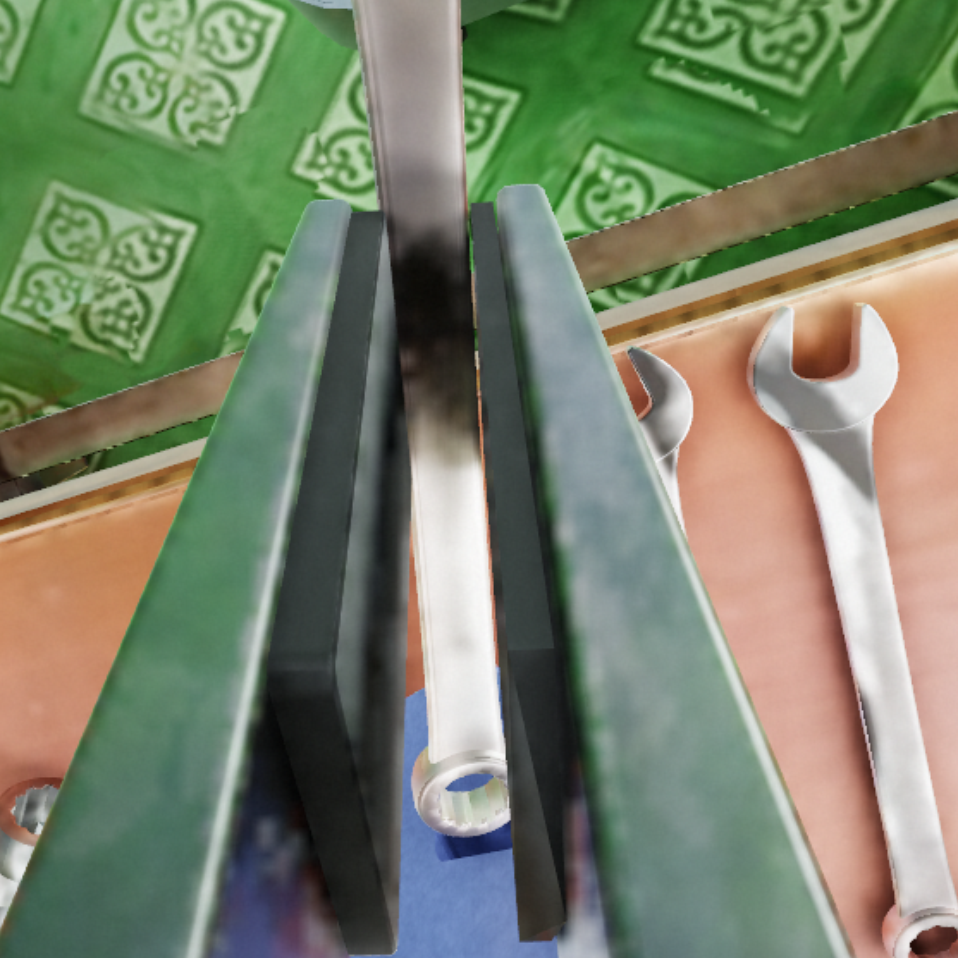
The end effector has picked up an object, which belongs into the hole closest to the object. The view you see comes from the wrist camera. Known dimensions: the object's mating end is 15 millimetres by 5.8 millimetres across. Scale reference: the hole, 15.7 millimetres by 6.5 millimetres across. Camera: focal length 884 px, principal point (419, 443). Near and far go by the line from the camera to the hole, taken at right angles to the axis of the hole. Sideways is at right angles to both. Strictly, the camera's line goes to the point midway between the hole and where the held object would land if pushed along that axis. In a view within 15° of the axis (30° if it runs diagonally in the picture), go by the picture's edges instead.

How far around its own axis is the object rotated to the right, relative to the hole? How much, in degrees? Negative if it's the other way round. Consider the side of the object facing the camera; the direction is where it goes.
9

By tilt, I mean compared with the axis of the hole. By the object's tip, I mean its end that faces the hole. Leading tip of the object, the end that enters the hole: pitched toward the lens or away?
Toward the lens

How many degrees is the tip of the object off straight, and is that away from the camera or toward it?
2°, toward the camera

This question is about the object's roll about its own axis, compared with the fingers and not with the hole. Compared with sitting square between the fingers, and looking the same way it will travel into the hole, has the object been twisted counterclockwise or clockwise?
counterclockwise

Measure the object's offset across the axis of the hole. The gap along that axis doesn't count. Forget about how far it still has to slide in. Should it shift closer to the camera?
No

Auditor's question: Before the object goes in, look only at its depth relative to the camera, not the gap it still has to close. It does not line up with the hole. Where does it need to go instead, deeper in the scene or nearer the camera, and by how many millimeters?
Deeper in the scene, 4 mm

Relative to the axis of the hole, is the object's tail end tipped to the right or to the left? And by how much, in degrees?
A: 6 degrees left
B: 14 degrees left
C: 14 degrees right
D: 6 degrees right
C

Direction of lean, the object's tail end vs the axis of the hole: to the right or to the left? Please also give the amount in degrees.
Right, 14 degrees

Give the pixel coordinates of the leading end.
(472, 821)

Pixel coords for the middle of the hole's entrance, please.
(486, 831)

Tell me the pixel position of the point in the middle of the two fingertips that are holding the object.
(435, 339)

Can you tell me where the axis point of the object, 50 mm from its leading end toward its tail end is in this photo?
(445, 510)

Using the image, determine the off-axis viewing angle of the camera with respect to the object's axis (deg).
38 degrees

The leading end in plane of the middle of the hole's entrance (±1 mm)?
No

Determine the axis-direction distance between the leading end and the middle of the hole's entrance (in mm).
9 mm

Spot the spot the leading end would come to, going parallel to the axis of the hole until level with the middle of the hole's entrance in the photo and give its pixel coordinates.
(490, 857)
